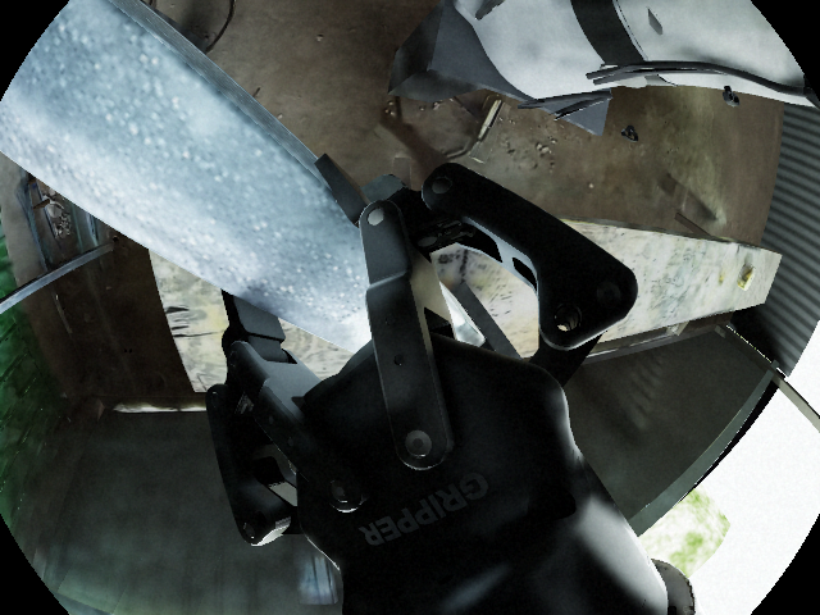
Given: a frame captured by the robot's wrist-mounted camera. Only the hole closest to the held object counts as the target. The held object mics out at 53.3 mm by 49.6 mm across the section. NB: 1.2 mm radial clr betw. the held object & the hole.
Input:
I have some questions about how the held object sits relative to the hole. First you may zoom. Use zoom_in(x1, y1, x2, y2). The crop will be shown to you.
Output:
zoom_in(140, 100, 530, 490)
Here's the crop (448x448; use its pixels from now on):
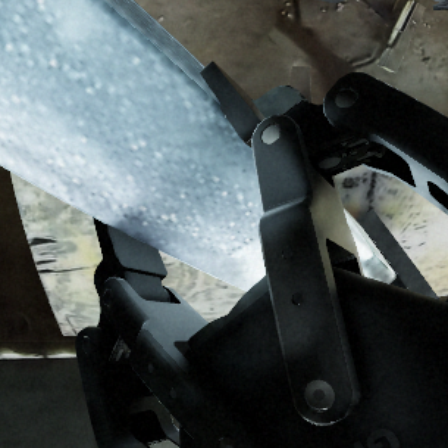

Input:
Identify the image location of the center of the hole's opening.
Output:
(357, 286)

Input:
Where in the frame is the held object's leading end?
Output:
(344, 273)

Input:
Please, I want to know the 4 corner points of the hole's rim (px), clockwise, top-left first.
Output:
(310, 279), (371, 237), (409, 292), (342, 337)

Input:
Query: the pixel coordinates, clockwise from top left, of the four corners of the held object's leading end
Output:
(298, 270), (358, 222), (397, 277), (329, 328)

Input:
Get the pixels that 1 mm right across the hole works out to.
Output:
1.4

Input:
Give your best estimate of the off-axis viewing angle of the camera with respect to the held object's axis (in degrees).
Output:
32°

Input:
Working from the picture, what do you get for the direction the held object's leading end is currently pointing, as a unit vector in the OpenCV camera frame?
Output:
[0.50, 0.39, 0.77]

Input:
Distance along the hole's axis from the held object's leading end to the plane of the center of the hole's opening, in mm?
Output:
Can't tell exactly from this far: about 14 to 41 mm. A closer look would settle it.

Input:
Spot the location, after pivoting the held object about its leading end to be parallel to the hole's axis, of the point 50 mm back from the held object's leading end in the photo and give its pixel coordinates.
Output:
(314, 244)

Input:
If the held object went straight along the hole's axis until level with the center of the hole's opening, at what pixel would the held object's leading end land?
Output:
(356, 285)

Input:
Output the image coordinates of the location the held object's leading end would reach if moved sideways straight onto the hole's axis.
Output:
(345, 274)

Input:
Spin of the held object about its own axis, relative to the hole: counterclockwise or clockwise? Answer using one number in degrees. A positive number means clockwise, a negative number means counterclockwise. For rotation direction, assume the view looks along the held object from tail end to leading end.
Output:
-1

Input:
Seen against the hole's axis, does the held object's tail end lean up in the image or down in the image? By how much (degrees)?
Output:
Up, 1°

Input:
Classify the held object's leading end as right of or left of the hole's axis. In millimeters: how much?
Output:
Left, 1 mm

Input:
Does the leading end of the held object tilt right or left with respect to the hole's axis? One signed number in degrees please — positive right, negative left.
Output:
6

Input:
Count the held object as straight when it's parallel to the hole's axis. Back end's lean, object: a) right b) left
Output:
b

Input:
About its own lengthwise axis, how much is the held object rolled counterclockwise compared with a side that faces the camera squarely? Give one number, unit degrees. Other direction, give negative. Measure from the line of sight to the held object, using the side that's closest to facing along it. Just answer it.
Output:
-19
